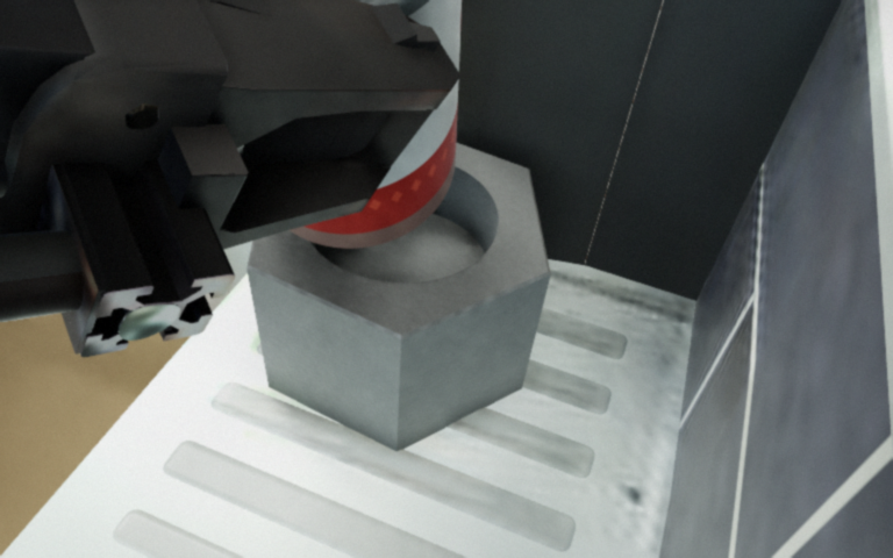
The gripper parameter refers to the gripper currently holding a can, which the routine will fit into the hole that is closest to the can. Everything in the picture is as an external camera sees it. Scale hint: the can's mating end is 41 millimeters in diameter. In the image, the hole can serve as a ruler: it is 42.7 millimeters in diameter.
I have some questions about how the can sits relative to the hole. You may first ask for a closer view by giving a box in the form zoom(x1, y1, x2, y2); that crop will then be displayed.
zoom(150, 0, 610, 460)
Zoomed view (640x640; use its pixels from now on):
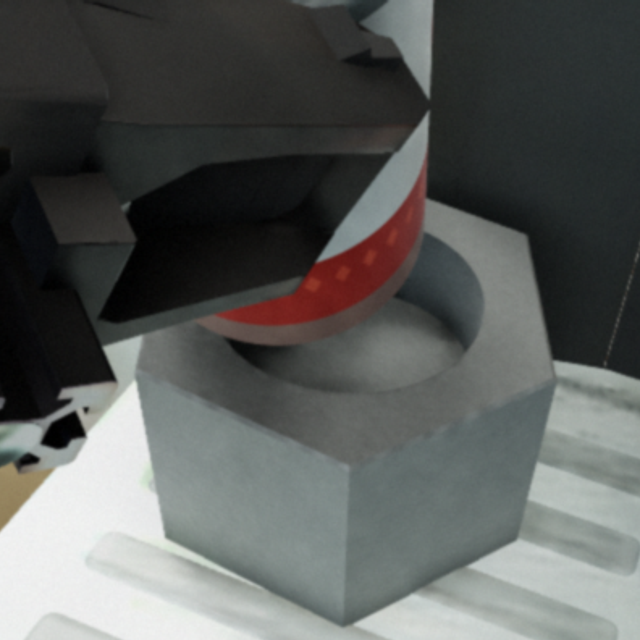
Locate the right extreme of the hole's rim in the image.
(483, 296)
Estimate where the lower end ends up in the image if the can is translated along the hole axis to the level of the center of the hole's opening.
(286, 292)
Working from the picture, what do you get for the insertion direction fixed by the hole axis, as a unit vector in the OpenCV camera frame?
[-0.07, 0.69, 0.72]
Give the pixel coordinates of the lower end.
(284, 219)
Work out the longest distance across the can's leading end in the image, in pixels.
282
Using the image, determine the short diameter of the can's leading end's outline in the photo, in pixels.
242
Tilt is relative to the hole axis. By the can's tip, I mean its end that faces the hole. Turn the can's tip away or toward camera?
toward
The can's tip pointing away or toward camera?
away
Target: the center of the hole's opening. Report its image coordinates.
(349, 295)
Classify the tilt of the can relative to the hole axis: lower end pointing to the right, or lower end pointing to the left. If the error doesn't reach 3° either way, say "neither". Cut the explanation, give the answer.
Right
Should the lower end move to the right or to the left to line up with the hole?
Right
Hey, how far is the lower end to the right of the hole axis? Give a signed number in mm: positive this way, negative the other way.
-10
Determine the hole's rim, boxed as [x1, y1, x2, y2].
[211, 214, 483, 393]
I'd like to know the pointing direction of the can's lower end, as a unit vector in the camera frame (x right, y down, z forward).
[-0.01, 0.37, 0.93]
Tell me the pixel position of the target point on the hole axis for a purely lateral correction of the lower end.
(352, 222)
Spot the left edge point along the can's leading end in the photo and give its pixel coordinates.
(143, 222)
